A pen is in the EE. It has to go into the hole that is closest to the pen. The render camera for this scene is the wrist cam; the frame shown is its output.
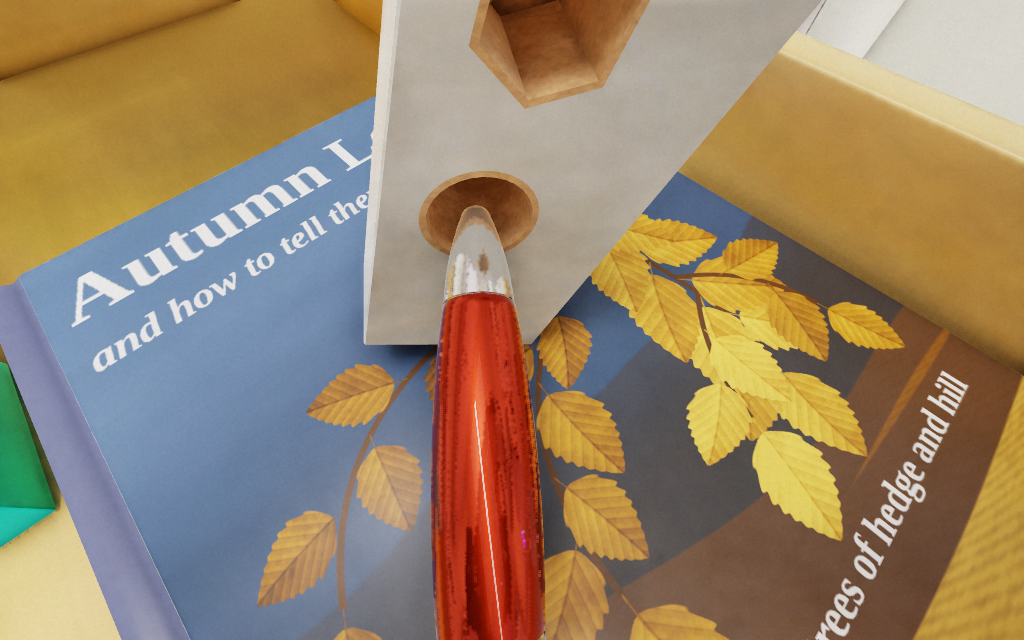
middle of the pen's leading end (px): (475, 211)
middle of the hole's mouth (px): (480, 220)
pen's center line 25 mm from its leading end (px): (481, 376)
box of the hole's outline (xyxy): [425, 177, 532, 254]
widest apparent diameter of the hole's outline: 107 px
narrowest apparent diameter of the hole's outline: 76 px
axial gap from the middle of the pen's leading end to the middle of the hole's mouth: 0.6 mm
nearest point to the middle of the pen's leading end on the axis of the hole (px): (480, 223)
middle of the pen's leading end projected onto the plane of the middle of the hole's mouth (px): (475, 208)
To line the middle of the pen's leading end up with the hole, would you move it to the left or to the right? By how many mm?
right, 0.4 mm
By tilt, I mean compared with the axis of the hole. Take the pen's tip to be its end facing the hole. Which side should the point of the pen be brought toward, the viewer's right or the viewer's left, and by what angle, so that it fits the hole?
The viewer's left, 7°
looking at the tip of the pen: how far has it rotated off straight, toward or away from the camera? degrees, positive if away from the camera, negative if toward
-11°
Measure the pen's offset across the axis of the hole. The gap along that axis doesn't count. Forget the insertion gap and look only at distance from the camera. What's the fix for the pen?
Move it away from the camera.
